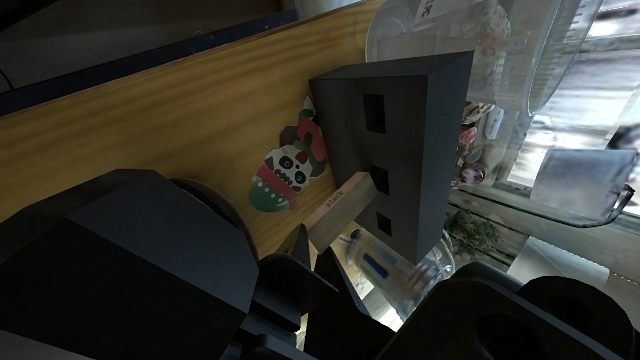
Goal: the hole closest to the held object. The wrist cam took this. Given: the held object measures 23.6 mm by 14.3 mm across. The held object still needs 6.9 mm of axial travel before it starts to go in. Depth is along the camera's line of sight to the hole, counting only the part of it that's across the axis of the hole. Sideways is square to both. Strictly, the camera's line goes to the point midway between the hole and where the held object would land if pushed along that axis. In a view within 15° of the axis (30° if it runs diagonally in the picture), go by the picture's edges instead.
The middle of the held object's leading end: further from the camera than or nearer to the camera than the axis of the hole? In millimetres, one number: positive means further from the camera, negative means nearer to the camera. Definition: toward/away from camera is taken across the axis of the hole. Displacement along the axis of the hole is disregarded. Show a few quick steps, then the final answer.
Leading end at [368, 182], hole at [380, 180]
Gap along the axis ≈ 6.9 mm
Pushed straight in, it lands at [373, 178]
Its miss has a component of 4.4 px further from the camera
Scale that way ≈ 0.65 px/mm
Offset = 4.4 / 0.65 = 6.8 mm
=> 6.8

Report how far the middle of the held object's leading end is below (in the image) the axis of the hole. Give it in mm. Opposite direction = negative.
-4.7

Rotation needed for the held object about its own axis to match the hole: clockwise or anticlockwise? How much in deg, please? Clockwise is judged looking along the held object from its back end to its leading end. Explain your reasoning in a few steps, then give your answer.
Across its leading end, its midline runs from [362, 171] to [372, 192]
Matched to the hole, that would run from [365, 172] to [369, 191]
So it's rolled about 17° anticlockwise
=> clockwise, 17°

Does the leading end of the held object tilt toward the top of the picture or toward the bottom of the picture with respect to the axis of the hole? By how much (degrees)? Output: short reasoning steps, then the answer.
Leading end at [368, 182]
50 mm back along its center line: [330, 219]
If it were straight, that would be at [325, 213]
The difference has a component of 7.9 px toward the bottom of the picture
At about 1.26 px/mm, that's 7.9 / 1.26 = 6.3 mm
Its back end leans asin(6.3 / 50) = 7° that way, so its leading end points toward the top of the picture
=> up, 7°

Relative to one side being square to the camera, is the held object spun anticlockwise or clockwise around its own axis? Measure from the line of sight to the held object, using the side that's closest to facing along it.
clockwise

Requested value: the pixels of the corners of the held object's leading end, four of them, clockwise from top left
[357, 171], [368, 171], [378, 193], [367, 191]

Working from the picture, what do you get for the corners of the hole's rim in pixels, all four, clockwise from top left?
[370, 163], [387, 170], [389, 196], [373, 188]

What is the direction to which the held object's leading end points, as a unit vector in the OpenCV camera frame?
[0.70, -0.59, 0.40]
